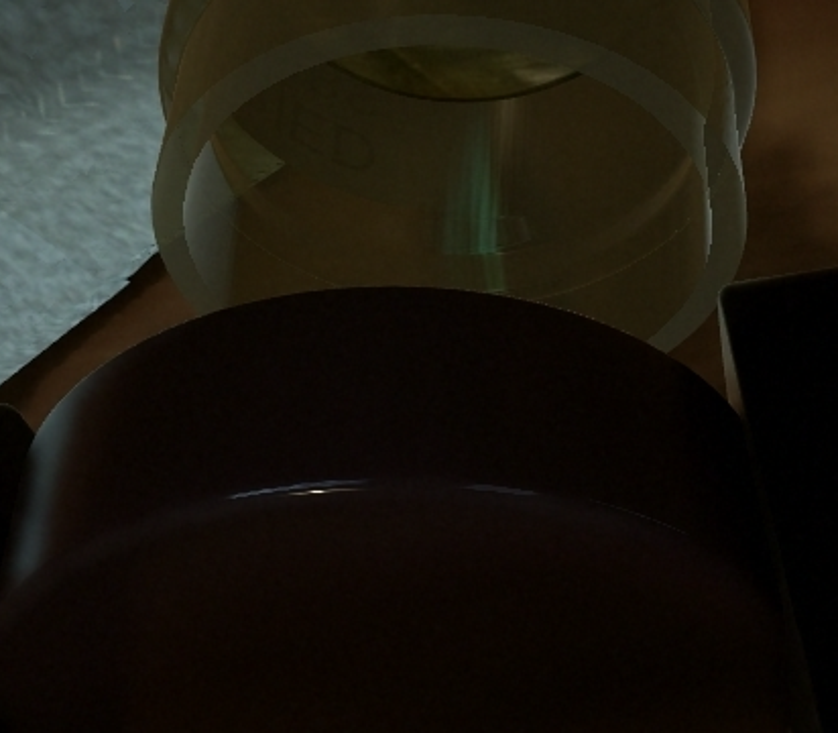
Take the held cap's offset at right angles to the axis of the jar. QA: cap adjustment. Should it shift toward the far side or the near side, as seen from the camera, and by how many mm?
Near side, 5 mm
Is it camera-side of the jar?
No.
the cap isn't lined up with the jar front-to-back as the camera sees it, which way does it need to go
forward, toward the camera
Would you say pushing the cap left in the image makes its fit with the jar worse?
Yes
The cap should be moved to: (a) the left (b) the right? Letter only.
b
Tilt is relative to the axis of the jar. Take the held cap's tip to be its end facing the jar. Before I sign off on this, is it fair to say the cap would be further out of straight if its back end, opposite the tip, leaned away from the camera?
No
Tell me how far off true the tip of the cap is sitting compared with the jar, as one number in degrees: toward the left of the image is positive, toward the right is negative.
4°
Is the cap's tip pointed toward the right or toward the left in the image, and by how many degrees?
Toward the left, 4°
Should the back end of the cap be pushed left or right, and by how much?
Left, 4°
